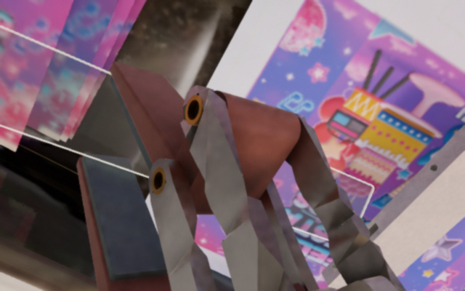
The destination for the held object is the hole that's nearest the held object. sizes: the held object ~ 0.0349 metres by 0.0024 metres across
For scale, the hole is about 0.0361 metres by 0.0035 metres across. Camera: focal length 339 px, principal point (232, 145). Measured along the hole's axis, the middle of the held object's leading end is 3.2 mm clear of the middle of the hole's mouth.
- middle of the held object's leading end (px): (361, 216)
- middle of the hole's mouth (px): (354, 248)
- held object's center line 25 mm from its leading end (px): (322, 201)
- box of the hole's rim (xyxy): [332, 222, 378, 271]
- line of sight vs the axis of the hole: 42°
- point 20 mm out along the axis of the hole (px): (326, 240)
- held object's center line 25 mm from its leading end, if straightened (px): (326, 204)
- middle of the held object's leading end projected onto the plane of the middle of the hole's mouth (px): (365, 218)
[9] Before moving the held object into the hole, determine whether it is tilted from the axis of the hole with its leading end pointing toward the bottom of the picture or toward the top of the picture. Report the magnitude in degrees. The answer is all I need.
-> 3° down
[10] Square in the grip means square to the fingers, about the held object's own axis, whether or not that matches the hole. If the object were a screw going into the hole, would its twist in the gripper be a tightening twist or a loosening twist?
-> It would be a loosening twist of 23 degrees.
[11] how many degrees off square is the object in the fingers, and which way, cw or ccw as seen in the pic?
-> 23° ccw
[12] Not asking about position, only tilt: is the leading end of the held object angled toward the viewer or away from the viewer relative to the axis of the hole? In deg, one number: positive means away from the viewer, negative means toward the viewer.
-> -7
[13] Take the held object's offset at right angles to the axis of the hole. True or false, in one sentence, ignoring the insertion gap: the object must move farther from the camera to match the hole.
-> True, it must move farther from the camera.
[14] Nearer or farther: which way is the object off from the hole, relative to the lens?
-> Nearer
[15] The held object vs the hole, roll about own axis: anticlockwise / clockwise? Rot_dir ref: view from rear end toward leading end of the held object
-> anticlockwise
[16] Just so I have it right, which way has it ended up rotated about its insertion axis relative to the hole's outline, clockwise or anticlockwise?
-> Anticlockwise
